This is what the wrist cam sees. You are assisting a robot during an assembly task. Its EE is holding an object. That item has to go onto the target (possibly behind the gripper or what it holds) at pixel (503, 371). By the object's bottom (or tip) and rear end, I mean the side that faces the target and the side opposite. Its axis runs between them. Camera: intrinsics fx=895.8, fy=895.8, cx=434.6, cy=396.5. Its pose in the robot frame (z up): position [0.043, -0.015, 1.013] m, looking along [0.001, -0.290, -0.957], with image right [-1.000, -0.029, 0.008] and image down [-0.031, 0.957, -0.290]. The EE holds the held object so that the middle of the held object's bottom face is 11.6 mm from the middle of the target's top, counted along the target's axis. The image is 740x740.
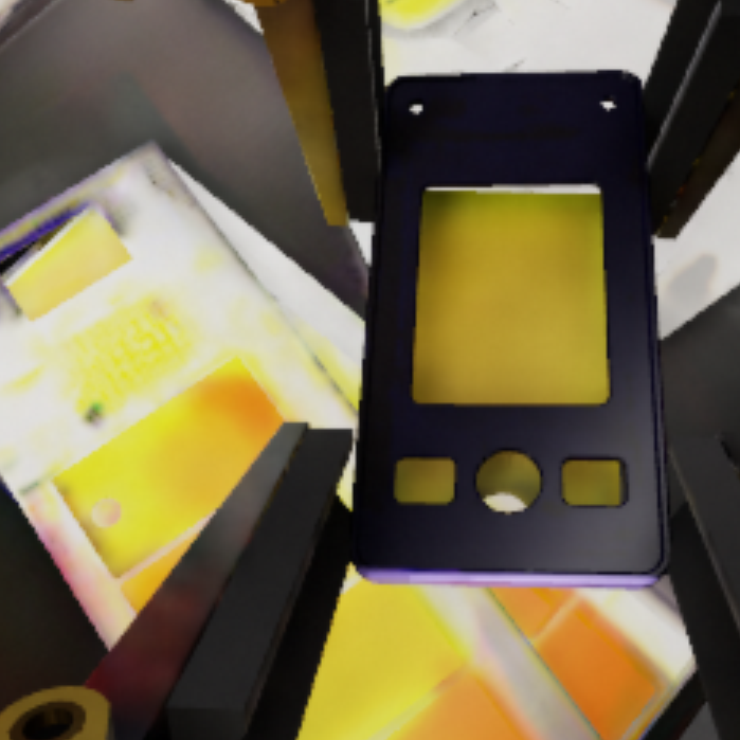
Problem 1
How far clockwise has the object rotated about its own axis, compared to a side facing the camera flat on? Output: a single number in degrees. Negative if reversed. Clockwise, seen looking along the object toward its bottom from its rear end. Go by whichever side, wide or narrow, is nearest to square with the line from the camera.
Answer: -1
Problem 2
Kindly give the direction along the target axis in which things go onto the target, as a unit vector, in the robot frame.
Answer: [0.00, 0.00, -1.00]
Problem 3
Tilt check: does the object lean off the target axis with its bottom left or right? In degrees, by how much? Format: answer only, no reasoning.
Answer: Right, 6 degrees
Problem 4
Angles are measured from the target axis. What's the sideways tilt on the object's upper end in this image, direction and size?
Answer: Left, 6°
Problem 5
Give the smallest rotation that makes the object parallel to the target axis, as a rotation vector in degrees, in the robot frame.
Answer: [-5, -5, 0]
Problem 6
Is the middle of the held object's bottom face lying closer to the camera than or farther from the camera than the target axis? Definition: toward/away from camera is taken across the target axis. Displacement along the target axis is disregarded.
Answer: Farther
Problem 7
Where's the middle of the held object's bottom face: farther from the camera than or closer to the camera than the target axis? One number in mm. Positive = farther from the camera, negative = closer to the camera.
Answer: +7.9
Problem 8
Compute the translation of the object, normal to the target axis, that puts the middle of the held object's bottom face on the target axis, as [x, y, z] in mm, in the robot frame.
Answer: [0.2, 8.1, 0.0]
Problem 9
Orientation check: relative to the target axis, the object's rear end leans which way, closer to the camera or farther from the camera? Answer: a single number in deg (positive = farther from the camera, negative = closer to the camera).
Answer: +4
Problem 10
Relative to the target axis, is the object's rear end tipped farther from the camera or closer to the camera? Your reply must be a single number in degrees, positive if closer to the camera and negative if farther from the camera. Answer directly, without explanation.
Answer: -4
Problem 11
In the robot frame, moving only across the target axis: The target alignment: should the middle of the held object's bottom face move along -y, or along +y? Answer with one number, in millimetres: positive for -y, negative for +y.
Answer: -8.1
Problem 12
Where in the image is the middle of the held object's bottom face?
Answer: [509, 311]
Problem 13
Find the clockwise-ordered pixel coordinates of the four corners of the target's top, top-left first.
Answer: [396, 187], [613, 194], [625, 580], [378, 572]
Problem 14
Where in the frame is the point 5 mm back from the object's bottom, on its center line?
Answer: [510, 298]
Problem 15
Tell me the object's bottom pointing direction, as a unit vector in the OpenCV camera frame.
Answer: [0.07, 0.38, 0.92]
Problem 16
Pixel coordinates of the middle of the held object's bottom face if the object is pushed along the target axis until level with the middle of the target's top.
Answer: [504, 333]
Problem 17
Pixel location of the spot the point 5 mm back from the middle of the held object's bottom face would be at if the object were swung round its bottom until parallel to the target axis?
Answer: [512, 300]
